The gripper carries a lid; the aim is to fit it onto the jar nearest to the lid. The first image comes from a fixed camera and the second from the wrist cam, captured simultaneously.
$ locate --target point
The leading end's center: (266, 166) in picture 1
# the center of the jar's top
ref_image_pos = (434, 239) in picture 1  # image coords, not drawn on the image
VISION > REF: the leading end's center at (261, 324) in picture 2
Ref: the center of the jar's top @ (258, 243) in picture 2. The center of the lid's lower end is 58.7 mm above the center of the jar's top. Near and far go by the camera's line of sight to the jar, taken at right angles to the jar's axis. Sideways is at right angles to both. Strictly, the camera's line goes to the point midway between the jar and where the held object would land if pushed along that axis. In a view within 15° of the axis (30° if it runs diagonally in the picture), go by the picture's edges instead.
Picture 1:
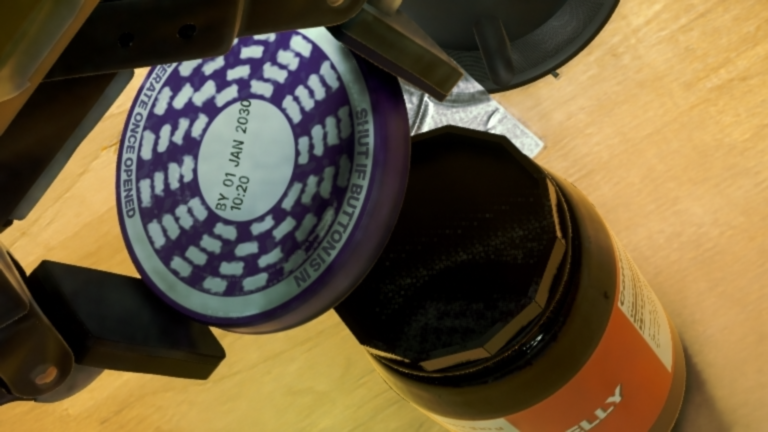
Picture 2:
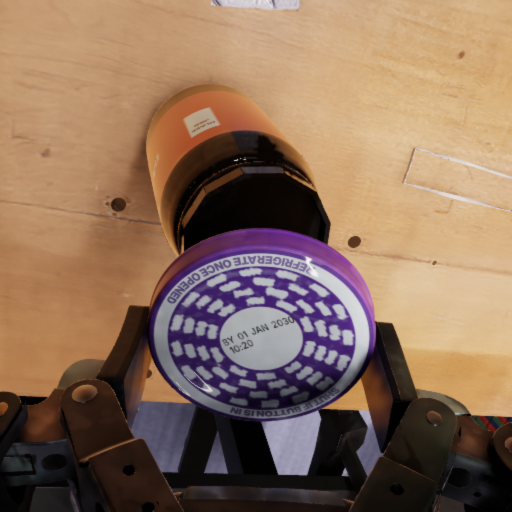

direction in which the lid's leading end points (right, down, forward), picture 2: [0.02, -0.54, 0.84]
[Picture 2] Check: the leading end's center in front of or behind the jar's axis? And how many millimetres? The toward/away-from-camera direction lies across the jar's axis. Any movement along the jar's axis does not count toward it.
in front, 9.3 mm
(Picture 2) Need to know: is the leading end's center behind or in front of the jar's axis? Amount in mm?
in front, 9.3 mm
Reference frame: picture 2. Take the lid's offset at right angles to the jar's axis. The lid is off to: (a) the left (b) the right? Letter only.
a
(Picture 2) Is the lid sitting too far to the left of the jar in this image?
Yes
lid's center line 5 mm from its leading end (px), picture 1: (251, 161)
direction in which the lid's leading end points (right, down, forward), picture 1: [0.52, 0.16, 0.84]
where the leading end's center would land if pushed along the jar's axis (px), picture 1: (383, 266)
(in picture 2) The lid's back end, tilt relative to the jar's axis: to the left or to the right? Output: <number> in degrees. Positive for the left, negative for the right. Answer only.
14
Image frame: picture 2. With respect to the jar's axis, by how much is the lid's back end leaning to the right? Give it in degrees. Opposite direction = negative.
-14
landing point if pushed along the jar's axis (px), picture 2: (225, 236)
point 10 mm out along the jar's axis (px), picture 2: (264, 255)
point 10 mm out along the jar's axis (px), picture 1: (418, 223)
